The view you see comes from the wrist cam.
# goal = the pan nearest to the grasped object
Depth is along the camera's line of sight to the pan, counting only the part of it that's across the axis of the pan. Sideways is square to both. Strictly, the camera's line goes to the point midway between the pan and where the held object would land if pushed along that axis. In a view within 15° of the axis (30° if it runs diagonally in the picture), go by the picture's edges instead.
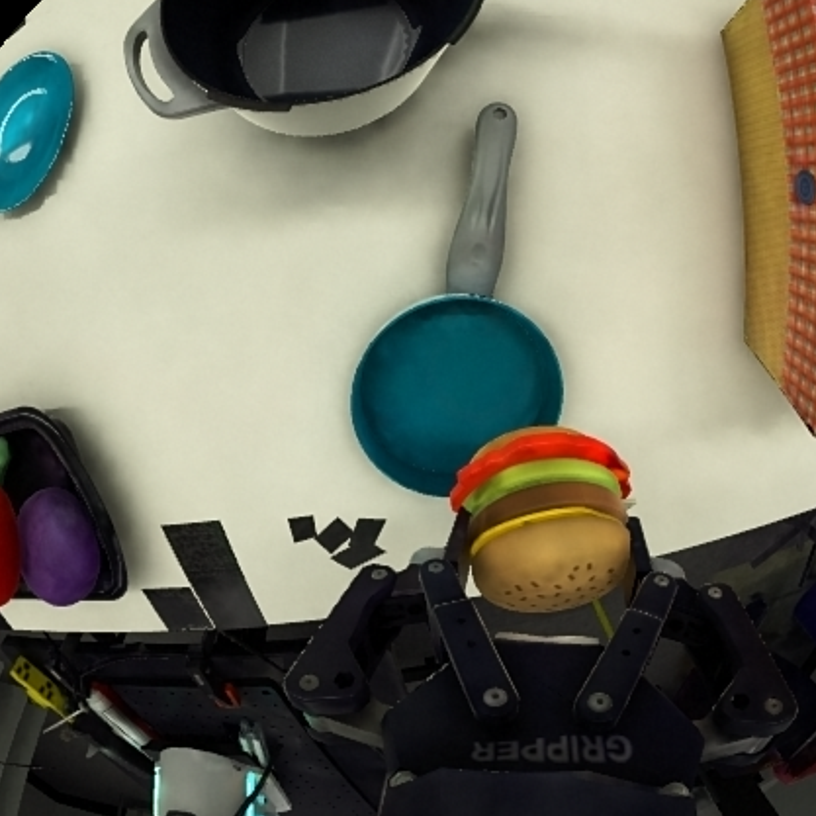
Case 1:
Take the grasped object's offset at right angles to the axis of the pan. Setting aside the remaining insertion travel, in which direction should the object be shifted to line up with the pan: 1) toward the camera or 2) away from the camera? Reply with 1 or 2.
1

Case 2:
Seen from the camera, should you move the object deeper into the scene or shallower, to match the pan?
Shallower

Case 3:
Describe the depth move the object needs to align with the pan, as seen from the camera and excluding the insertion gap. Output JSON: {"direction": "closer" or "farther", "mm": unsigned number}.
{"direction": "closer", "mm": 21}

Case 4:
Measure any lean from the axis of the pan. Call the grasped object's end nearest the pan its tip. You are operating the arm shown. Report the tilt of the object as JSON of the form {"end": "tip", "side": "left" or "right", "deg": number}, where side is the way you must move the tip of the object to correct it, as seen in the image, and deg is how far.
{"end": "tip", "side": "left", "deg": 14}

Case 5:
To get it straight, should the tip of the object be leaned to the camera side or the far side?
Lean it 21° to the far side.

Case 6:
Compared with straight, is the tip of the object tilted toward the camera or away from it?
The tip is tilted 21° toward the camera.

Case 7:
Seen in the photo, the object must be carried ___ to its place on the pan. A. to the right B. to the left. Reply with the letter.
B

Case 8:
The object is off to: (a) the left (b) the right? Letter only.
b

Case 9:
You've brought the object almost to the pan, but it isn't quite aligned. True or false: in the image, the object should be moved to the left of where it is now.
True
